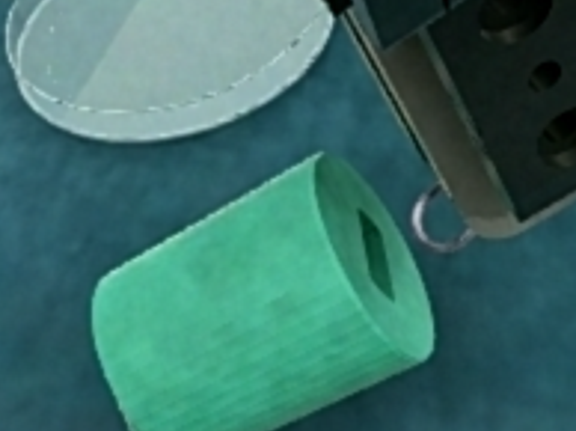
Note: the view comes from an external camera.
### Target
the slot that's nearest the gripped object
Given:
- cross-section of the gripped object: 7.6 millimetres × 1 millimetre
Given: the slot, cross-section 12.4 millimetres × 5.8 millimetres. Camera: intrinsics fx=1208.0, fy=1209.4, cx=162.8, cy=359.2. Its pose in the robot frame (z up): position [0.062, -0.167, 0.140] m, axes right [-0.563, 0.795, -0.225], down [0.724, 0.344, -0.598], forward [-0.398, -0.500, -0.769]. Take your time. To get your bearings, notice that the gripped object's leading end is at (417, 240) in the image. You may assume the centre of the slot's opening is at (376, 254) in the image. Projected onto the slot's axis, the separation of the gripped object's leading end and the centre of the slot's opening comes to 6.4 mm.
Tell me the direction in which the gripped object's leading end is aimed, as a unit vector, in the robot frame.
[0.70, -0.54, -0.46]
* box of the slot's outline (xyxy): [356, 204, 396, 306]

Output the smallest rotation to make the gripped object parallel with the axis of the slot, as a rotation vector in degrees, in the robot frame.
[-6, 3, -12]
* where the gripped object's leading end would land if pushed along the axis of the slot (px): (368, 265)

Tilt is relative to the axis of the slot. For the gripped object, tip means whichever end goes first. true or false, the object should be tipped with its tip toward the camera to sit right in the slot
false

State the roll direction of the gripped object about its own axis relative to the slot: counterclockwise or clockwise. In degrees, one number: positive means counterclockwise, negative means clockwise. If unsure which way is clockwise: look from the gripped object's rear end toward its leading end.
23

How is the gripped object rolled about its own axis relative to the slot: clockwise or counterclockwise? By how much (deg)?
counterclockwise, 23°

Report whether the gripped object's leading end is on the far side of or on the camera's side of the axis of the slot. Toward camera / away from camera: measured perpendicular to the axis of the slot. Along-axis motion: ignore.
camera's side

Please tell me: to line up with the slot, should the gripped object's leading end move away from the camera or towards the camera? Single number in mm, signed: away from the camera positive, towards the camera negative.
5
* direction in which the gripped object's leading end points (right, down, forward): [-0.72, 0.60, 0.35]
